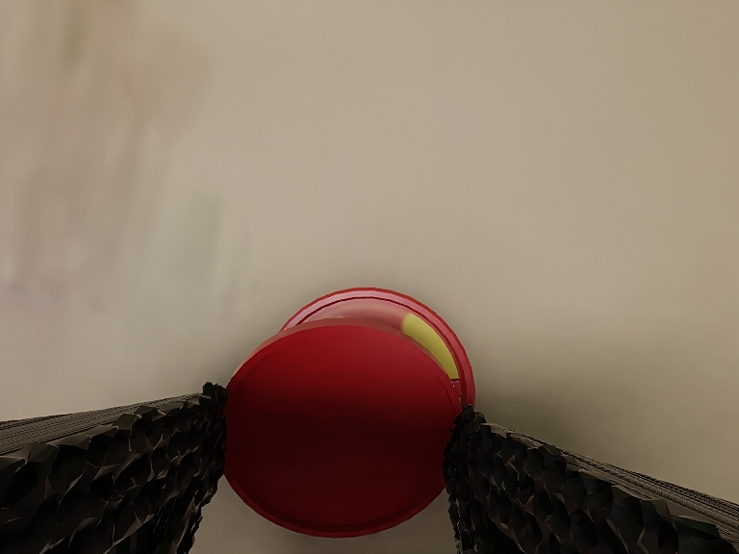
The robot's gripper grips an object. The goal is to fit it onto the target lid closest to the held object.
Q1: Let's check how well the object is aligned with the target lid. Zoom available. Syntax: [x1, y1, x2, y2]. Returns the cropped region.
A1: [160, 154, 560, 554]
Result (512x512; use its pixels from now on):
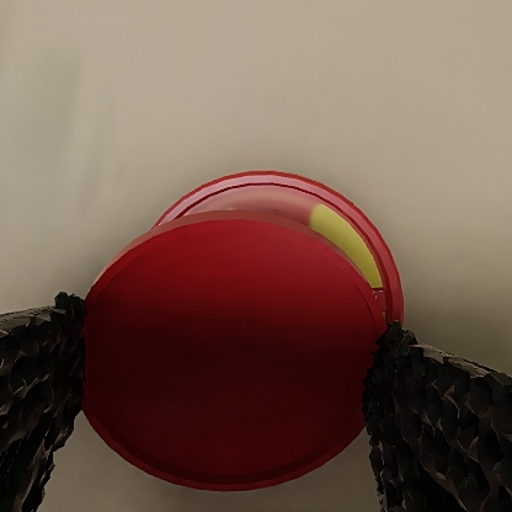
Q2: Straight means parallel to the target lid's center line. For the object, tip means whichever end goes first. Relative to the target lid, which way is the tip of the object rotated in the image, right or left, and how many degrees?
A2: Left, 9.3 degrees
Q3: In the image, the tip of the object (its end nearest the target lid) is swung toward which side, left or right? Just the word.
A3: left
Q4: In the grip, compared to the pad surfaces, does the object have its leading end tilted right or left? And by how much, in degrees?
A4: left, 1.0 degrees
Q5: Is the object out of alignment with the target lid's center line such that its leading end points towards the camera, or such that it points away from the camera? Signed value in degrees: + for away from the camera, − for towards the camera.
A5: -13.2
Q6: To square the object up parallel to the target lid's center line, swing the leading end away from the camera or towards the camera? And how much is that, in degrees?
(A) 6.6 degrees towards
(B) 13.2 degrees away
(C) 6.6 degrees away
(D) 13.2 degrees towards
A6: B
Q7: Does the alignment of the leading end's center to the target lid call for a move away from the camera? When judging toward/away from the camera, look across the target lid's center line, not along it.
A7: no
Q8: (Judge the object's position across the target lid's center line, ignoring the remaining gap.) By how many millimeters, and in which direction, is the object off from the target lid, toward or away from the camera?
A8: 5.0 mm away from the camera
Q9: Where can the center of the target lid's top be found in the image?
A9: (263, 310)
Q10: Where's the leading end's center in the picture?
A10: (232, 349)
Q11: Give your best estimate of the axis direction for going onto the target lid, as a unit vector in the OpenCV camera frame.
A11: [0.06, -0.03, 1.00]
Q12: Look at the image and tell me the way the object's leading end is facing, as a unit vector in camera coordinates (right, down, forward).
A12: [-0.05, -0.29, 0.96]
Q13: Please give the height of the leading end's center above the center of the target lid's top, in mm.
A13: 8.1 mm
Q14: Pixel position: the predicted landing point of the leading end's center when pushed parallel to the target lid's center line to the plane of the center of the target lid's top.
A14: (237, 332)
